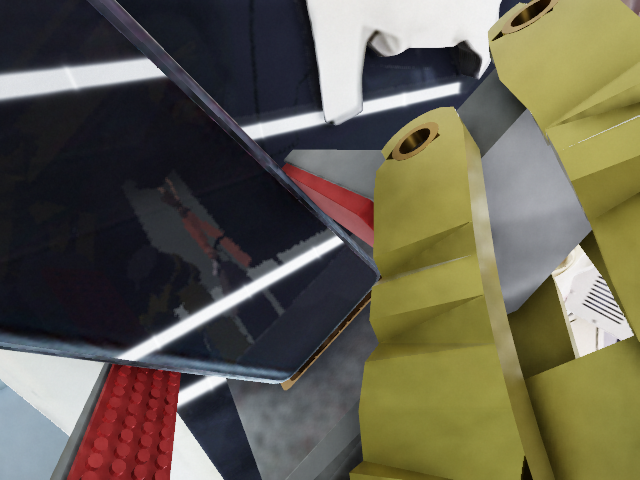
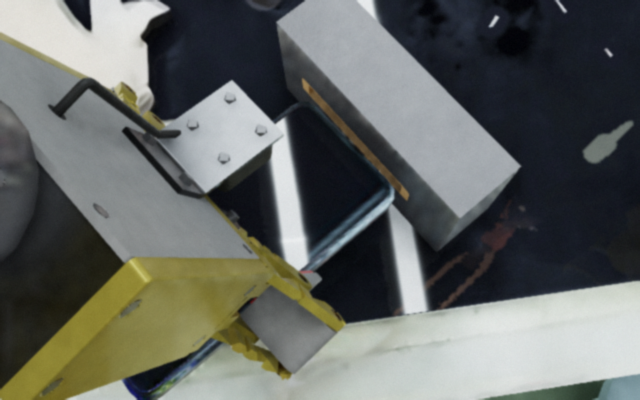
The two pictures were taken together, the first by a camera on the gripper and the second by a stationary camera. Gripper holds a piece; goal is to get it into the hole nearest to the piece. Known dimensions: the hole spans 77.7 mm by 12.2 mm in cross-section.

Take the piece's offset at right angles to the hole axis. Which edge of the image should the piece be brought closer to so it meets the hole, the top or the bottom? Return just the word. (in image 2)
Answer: top
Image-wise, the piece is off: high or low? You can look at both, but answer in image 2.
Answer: Low
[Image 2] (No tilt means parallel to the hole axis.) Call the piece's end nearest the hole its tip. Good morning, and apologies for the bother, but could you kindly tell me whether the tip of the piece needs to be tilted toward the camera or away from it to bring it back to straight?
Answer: Toward
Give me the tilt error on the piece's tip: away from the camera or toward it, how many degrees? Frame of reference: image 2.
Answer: Away from the camera, 8°
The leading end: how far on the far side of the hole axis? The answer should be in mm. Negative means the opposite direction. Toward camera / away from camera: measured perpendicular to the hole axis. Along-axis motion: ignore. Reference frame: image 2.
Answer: -2.0
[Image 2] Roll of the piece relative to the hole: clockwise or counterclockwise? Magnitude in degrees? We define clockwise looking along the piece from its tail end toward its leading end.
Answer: clockwise, 1°
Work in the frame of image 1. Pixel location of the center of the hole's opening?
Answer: (337, 319)
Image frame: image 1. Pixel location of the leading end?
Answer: (329, 322)
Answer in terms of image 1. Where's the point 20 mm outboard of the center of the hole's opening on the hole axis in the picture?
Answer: (317, 305)
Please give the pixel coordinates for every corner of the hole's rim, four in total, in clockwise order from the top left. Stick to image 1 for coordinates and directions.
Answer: (379, 260), (394, 272), (292, 383), (282, 365)
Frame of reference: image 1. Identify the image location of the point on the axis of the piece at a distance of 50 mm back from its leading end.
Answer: (271, 296)
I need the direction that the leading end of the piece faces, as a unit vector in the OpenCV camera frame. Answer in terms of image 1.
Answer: [0.48, 0.42, 0.77]
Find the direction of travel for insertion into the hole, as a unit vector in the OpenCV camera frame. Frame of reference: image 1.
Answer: [0.53, 0.52, 0.67]
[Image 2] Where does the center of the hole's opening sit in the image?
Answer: (353, 138)
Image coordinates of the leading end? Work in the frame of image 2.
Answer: (351, 146)
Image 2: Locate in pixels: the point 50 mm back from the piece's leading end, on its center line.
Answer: (282, 202)
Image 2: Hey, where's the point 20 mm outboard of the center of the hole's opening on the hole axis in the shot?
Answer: (325, 160)
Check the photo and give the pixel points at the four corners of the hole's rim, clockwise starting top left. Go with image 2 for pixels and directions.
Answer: (308, 84), (402, 186), (400, 193), (309, 94)
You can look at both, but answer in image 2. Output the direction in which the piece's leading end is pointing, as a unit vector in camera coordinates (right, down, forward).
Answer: [0.73, -0.61, 0.31]
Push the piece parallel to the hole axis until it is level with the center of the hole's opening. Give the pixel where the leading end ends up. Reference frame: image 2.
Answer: (357, 141)
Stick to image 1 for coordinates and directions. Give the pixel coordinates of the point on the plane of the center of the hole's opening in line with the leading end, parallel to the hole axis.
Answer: (334, 325)
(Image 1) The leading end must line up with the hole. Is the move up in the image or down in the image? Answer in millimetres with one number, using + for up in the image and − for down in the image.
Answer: +3.4
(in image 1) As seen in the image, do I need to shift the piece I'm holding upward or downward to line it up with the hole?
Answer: upward
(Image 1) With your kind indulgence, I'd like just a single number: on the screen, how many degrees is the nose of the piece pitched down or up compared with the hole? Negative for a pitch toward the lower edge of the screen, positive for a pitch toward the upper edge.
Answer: +4°
